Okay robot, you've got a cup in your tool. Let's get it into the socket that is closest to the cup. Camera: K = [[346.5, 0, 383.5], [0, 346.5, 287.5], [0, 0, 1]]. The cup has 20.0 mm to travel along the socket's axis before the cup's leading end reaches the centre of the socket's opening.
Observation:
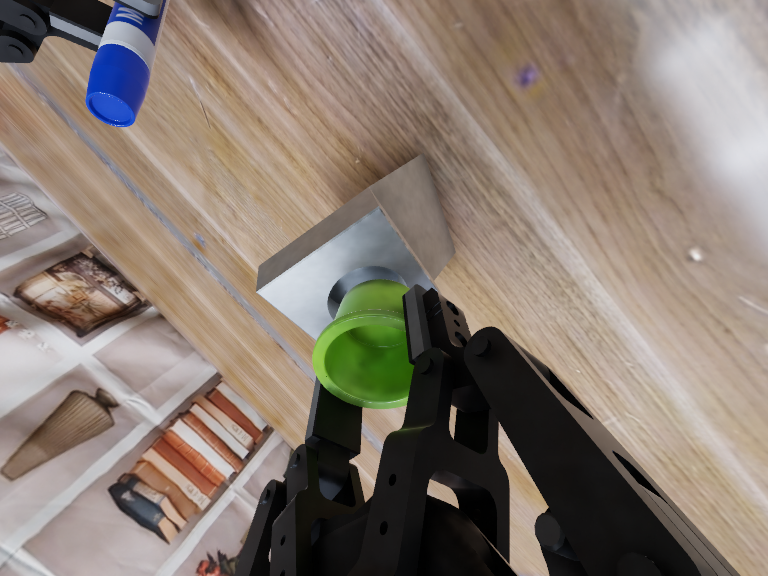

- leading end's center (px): (381, 314)
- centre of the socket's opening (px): (368, 300)
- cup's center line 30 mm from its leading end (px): (377, 358)
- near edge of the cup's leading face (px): (371, 278)
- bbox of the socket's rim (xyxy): [327, 266, 407, 331]
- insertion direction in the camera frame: [-0.23, -0.58, 0.78]
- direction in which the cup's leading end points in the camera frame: [0.05, -0.54, 0.84]
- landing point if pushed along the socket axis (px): (373, 289)
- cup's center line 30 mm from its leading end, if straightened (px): (397, 360)

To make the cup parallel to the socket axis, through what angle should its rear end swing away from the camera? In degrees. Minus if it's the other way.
7.9

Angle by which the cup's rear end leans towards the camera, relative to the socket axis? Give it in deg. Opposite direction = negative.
7.9

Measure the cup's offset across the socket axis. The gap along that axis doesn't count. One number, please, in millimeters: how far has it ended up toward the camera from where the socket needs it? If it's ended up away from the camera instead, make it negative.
+6.2 mm

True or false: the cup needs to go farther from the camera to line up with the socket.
True

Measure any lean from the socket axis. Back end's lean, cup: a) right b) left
b

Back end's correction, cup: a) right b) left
a
